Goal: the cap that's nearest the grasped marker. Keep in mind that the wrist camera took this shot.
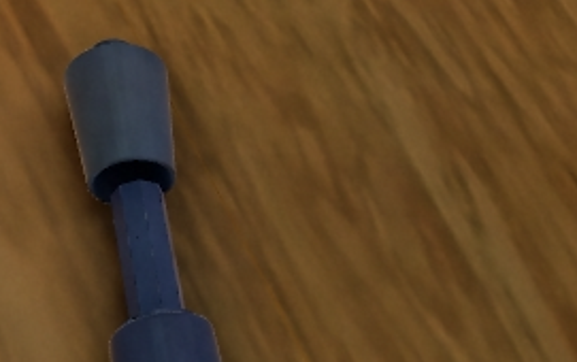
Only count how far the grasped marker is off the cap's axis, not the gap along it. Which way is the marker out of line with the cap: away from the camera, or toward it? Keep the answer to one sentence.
It is out of line away from the camera.

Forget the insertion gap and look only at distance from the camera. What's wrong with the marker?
Too far from the camera.
